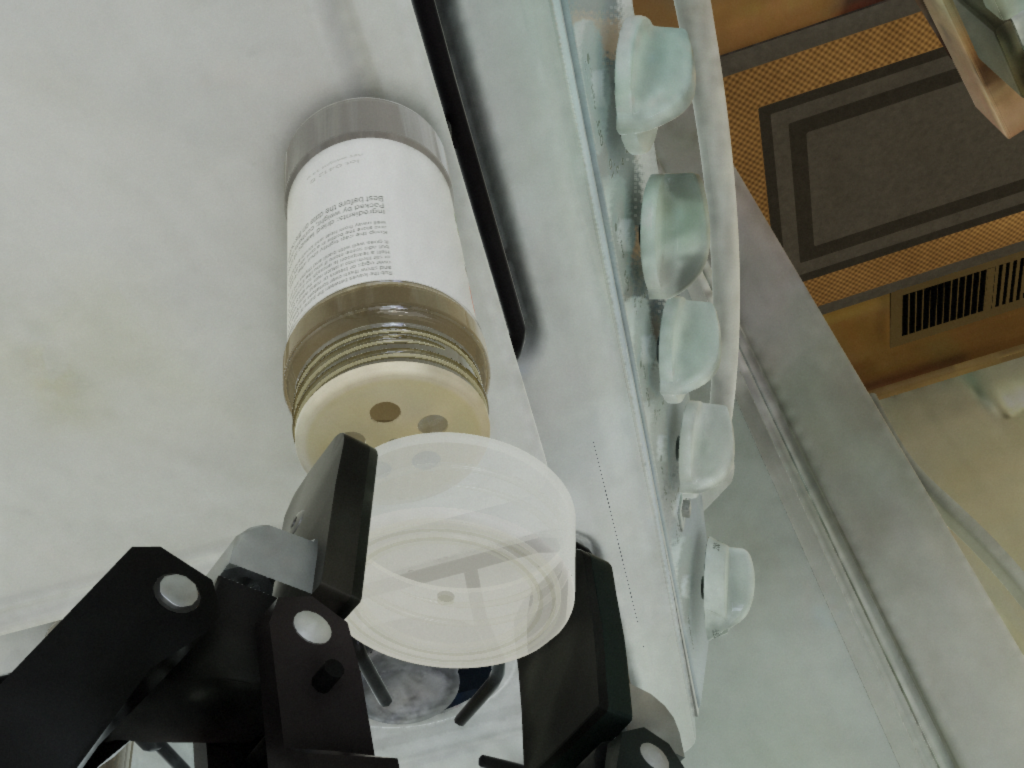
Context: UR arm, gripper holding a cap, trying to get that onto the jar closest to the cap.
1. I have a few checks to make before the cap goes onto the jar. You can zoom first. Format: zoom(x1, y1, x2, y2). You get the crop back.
zoom(200, 170, 690, 660)
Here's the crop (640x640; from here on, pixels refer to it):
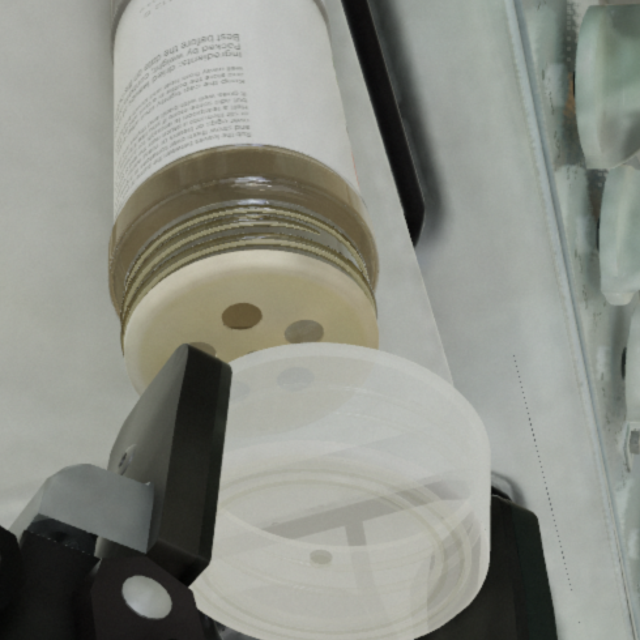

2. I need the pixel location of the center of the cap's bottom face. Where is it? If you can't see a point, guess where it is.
(332, 453)

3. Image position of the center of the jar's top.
(254, 357)

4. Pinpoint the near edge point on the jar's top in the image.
(240, 262)

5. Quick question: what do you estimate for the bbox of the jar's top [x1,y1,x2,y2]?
[124, 262, 380, 441]

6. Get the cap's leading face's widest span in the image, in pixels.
316 px

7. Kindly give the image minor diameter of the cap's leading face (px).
206 px

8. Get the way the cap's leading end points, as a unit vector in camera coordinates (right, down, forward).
[0.05, -0.67, 0.74]

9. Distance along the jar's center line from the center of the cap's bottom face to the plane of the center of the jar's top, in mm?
25.7 mm

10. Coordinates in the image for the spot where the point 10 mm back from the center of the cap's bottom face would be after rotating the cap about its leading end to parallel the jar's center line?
(341, 510)

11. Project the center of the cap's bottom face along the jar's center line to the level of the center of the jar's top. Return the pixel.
(314, 325)

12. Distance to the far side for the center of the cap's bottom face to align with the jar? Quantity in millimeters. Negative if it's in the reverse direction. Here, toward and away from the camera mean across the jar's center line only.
+5.4

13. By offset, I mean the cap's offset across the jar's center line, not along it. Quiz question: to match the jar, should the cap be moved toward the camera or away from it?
Away from it
